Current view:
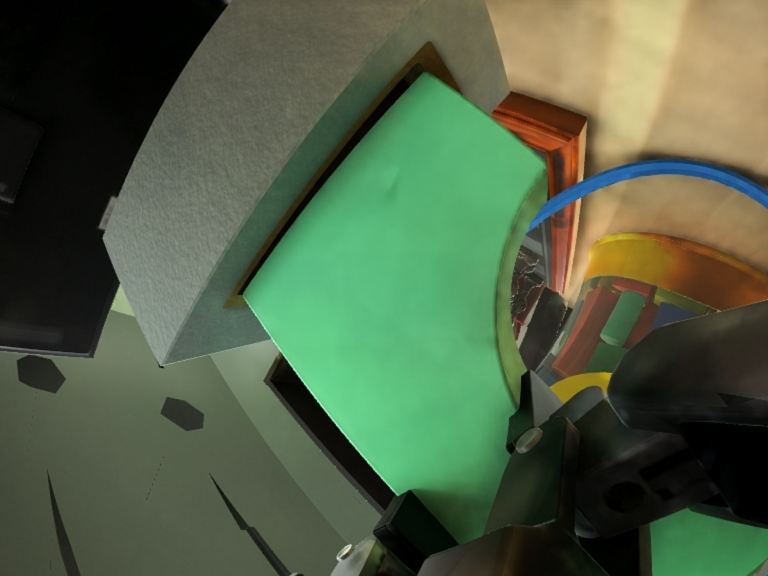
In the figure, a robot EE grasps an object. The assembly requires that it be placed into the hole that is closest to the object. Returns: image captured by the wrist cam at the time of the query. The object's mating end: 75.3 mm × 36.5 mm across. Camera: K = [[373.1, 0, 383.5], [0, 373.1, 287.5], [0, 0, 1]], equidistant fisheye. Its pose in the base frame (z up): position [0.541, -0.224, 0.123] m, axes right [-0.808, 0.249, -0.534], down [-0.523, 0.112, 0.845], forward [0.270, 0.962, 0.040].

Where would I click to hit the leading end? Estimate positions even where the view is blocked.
(355, 200)

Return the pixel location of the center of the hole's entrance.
(352, 197)

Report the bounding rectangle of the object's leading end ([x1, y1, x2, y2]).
[239, 67, 459, 294]

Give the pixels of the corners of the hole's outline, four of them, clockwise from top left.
(419, 59), (459, 119), (313, 288), (234, 296)

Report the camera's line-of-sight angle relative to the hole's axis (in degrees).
62.0°

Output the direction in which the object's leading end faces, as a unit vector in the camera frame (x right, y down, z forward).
[-0.64, -0.72, 0.28]

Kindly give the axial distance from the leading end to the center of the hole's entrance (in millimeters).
2.3 mm

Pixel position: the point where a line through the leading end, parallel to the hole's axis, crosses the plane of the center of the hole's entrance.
(350, 195)

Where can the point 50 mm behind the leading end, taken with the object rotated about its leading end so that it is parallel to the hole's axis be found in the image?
(483, 333)

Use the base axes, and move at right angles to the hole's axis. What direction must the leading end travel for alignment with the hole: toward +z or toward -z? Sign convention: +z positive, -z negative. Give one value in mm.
0.1

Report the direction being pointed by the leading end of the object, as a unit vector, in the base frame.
[0.97, 0.03, -0.25]

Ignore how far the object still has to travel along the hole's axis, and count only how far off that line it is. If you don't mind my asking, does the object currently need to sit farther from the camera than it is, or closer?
farther

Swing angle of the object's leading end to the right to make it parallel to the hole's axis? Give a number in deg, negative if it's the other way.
-0.3

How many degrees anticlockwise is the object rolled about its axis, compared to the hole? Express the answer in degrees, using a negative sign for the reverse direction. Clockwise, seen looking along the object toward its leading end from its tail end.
-1.4

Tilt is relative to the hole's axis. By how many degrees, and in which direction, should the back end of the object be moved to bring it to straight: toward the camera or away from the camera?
1.6°, away from the camera

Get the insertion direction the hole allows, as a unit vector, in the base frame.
[0.97, 0.00, -0.25]

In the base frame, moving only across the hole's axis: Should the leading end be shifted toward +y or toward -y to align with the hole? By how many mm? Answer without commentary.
+y, 2.0 mm
